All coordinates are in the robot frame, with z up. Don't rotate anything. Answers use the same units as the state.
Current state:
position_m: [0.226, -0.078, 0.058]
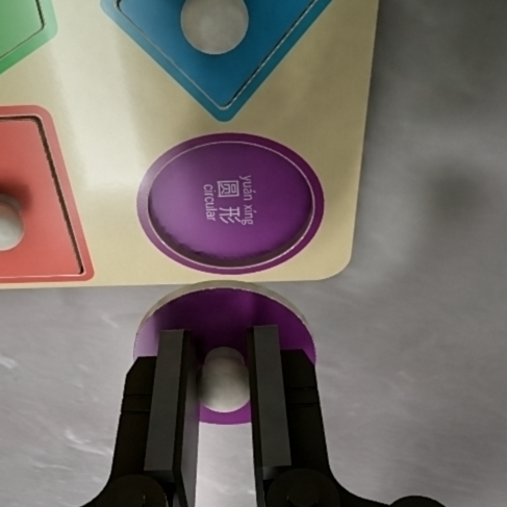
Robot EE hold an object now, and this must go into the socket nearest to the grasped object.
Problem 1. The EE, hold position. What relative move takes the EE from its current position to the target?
[0.000, 0.000, 0.000]
